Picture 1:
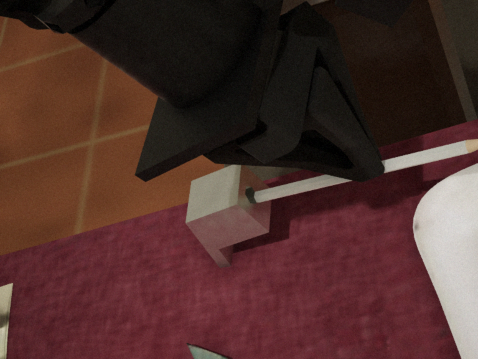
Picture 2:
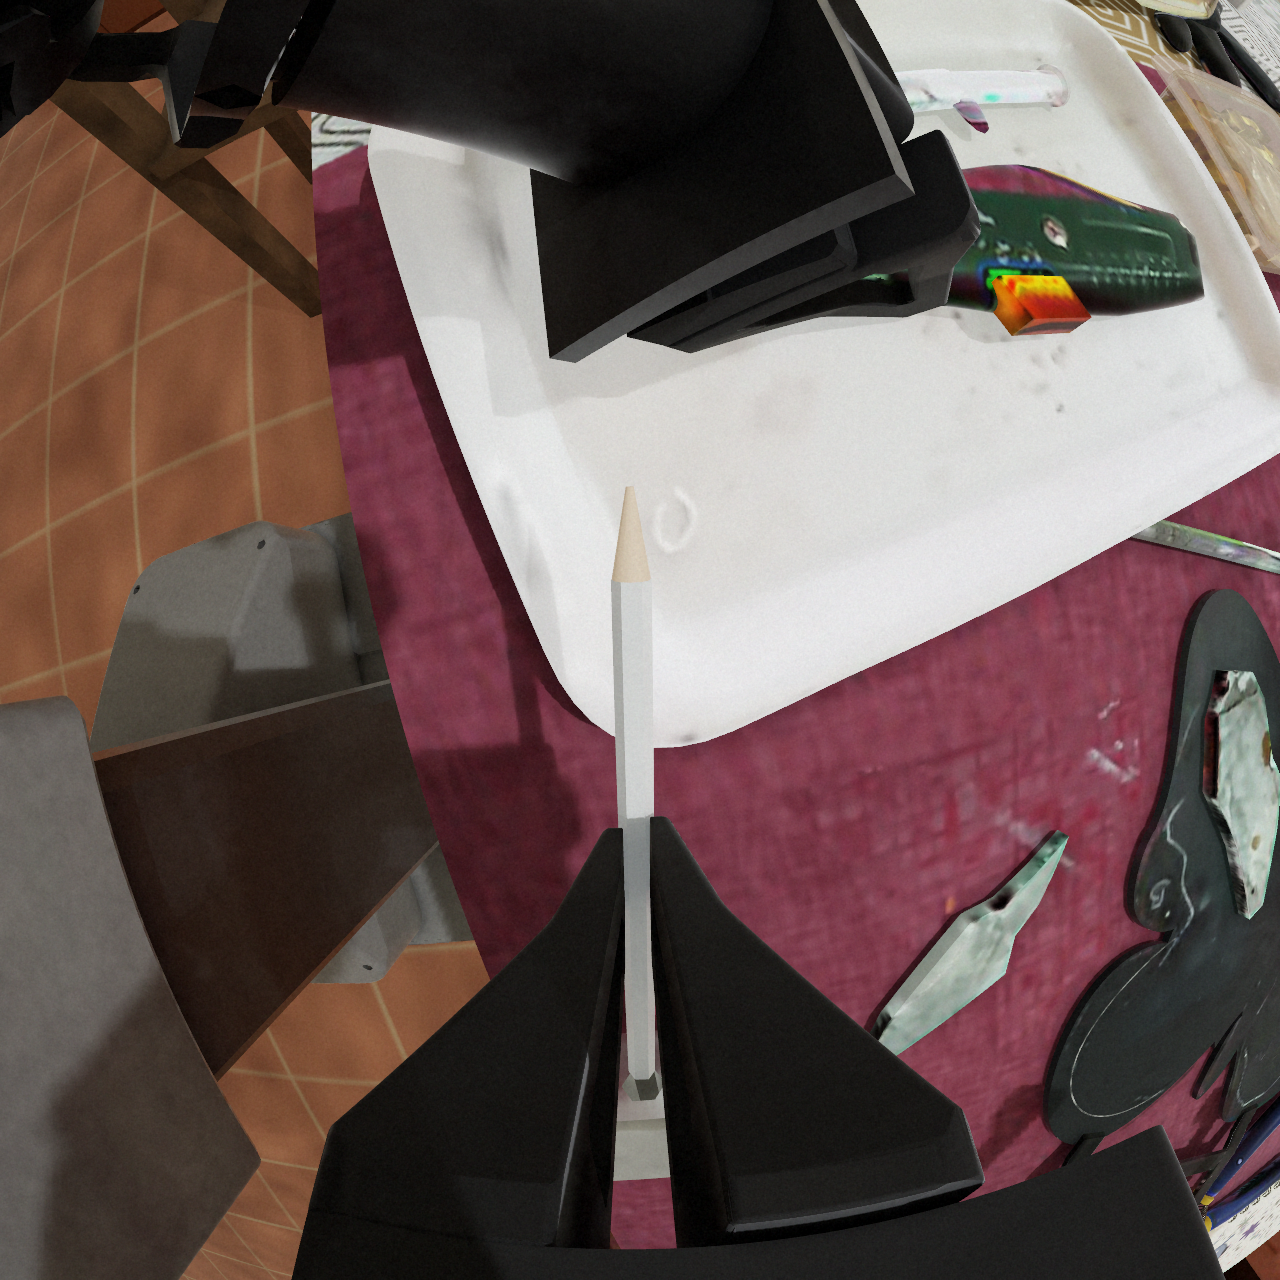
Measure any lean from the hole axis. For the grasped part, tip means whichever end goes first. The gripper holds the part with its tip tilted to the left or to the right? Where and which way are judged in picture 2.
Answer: The tip is tilted to the left.
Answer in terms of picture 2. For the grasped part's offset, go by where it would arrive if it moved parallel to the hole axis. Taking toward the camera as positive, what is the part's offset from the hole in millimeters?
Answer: -3.1 mm
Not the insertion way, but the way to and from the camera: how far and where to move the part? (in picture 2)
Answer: 3.1 mm closer to the camera
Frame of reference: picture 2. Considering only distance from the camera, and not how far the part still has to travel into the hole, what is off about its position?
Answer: It is too far from the camera
